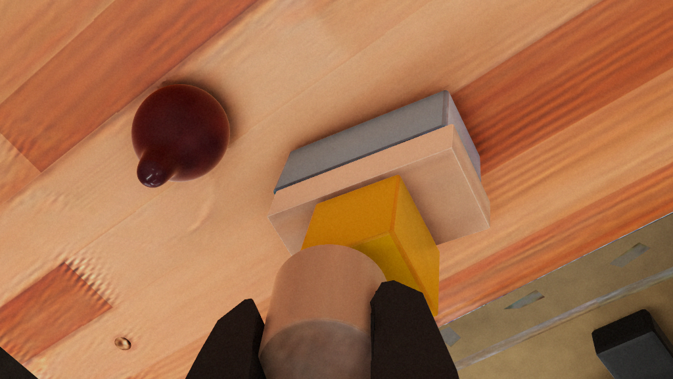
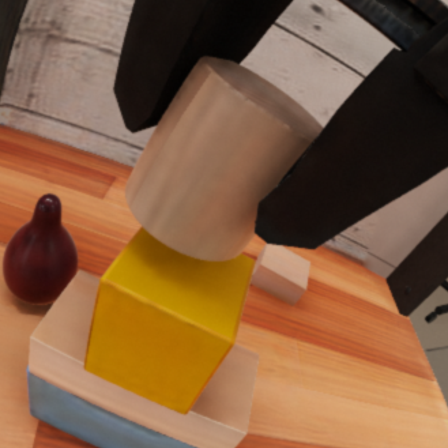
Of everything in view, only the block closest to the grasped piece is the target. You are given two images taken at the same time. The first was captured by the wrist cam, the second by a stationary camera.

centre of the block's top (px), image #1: [367, 290]
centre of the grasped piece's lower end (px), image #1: [331, 292]
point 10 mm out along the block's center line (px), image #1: [362, 315]
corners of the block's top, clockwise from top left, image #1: [293, 263], [392, 230], [439, 317], [344, 344]
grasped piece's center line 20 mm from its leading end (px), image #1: [326, 343]
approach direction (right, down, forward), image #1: [0.14, -0.50, 0.85]
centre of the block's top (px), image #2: [189, 266]
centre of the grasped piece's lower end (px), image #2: [187, 212]
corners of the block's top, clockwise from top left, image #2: [155, 207], [258, 260], [236, 344], [98, 278]
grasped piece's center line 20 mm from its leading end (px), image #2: [238, 137]
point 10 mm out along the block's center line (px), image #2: [207, 230]
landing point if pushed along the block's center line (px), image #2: [175, 237]
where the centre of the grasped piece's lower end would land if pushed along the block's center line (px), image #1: [335, 275]
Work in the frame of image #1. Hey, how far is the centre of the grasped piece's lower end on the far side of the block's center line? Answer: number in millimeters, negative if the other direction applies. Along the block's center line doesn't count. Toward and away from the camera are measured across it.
-2.6
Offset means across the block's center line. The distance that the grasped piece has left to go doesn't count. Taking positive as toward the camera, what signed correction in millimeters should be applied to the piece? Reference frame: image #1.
-2.6 mm
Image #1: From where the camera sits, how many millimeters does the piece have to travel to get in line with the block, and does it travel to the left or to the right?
9.0 mm, to the right
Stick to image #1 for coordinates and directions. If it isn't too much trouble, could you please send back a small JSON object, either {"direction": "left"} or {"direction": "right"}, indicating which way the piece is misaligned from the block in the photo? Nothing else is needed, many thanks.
{"direction": "left"}
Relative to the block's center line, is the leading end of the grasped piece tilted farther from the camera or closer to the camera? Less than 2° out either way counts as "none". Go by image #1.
farther
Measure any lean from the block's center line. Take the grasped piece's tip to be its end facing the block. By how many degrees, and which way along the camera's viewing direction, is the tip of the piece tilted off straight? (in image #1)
4° away from the camera
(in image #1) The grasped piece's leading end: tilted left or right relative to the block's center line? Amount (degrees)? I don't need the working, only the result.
5° left
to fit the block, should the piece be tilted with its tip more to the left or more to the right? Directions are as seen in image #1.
right
